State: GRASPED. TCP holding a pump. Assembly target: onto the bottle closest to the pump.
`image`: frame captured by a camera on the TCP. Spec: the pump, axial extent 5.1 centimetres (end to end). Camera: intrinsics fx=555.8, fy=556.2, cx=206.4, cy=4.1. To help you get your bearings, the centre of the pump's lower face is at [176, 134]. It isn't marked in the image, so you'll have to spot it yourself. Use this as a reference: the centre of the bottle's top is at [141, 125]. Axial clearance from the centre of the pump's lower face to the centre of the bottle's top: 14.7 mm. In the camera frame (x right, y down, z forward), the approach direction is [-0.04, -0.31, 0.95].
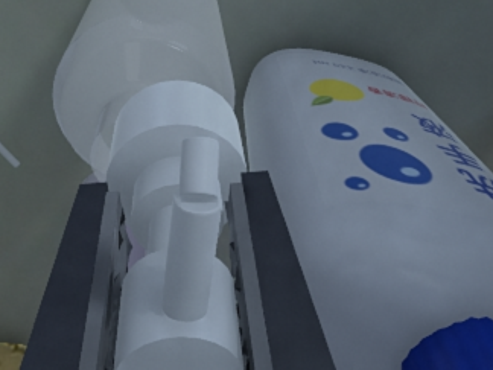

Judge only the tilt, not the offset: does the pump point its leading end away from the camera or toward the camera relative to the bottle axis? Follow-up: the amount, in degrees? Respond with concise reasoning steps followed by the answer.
If it were straight, the pump would be seen about 31° from end-on
It's seen about 32° from end-on
Its rear end leans 32 - 31 = 1° away from the camera, so its leading end points toward the camera
So: Toward, 1°
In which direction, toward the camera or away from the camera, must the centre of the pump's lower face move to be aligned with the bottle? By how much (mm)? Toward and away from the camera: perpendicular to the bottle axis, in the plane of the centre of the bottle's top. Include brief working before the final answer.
Leading end at [176, 134], bottle at [141, 125]
Gap along the axis ≈ 14.7 mm
Pushed straight on, it lands at [177, 99]
Its miss has a component of 27.5 px toward the camera
Scale that way ≈ 3.92 px/mm
Offset = 27.5 / 3.92 = 7.0 mm
So: Away, 7.0 mm
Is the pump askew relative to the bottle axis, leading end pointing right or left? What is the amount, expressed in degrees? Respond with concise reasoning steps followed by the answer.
Leading end at [176, 134]
30 mm back along its center line: [179, 243]
If it were straight, that would be at [175, 239]
The difference has a component of 4.3 px right
At about 6.66 px/mm, that's 4.3 / 6.66 = 0.6 mm
Its rear end leans asin(0.6 / 30) = 1° that way, so its leading end points left
So: Left, 1°
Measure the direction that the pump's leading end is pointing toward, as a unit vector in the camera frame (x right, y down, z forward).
[-0.06, -0.33, 0.94]
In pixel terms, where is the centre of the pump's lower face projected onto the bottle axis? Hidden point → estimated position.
[136, 162]
